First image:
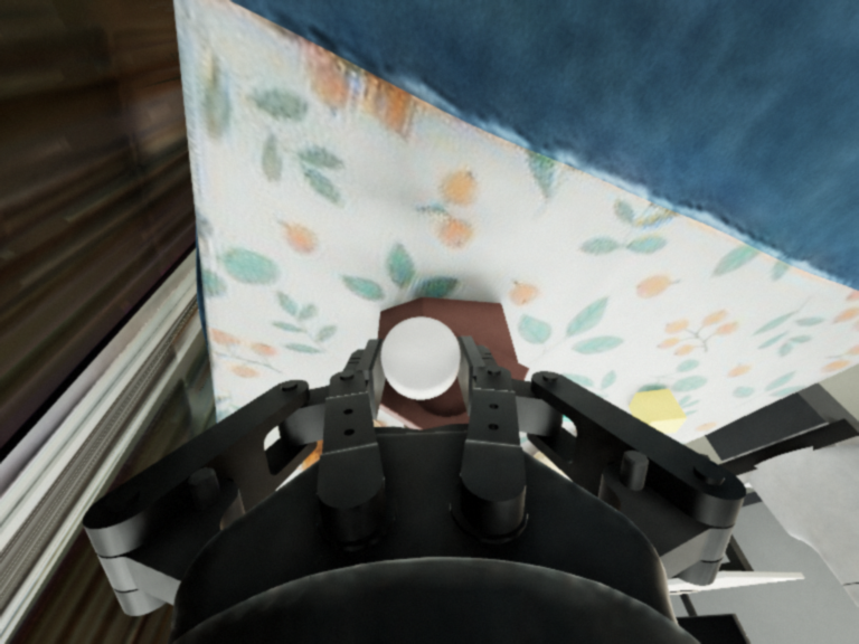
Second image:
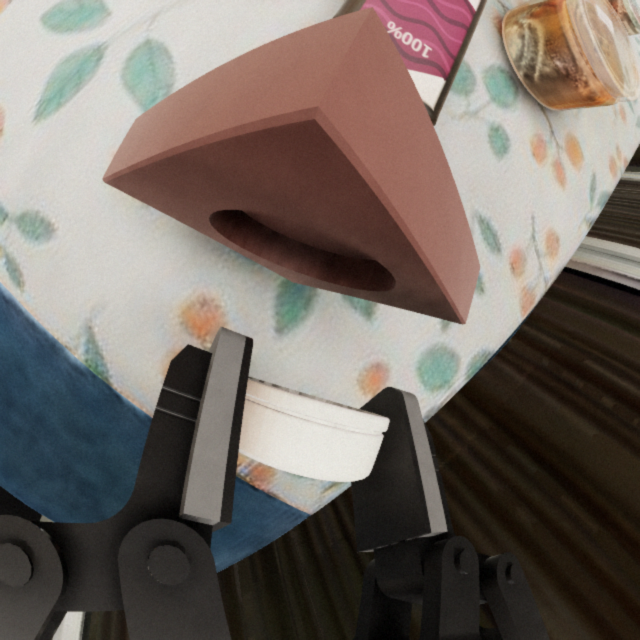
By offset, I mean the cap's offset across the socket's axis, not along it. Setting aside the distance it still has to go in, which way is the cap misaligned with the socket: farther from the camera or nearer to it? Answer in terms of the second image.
Farther
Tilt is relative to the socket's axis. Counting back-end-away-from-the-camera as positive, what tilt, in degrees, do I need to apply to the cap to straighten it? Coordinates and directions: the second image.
8.9 degrees
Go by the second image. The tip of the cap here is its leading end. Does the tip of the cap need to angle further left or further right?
Further right
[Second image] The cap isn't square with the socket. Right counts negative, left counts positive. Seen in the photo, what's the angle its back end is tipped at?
-2.3°
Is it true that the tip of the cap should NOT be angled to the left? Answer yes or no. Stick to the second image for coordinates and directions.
yes
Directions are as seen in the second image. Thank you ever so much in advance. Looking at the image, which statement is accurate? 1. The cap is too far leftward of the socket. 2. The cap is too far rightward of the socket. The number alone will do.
2
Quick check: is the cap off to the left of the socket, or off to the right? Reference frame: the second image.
It's off to the right.
